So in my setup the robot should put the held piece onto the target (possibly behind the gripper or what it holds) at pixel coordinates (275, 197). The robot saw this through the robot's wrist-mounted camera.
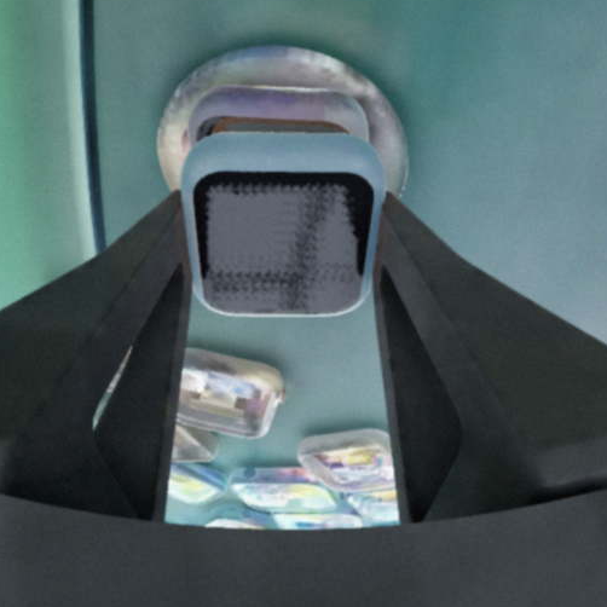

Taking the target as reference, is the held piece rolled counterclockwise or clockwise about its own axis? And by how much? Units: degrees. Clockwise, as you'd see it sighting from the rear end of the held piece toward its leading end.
Clockwise, 3°

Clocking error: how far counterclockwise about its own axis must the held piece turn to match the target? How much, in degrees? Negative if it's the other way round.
3

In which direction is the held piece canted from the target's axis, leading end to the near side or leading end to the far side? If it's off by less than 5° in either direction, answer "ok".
ok

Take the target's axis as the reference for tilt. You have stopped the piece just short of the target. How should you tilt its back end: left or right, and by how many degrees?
Left, 8°

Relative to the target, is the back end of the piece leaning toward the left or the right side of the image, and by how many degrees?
Toward the right side, 8 degrees
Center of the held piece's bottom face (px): (282, 219)
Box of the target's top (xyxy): [192, 114, 359, 265]
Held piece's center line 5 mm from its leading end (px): (282, 237)

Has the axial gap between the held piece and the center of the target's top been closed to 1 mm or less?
No
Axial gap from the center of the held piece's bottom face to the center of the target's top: 7 mm
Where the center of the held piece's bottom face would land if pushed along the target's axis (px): (286, 197)
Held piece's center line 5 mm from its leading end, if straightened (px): (278, 237)
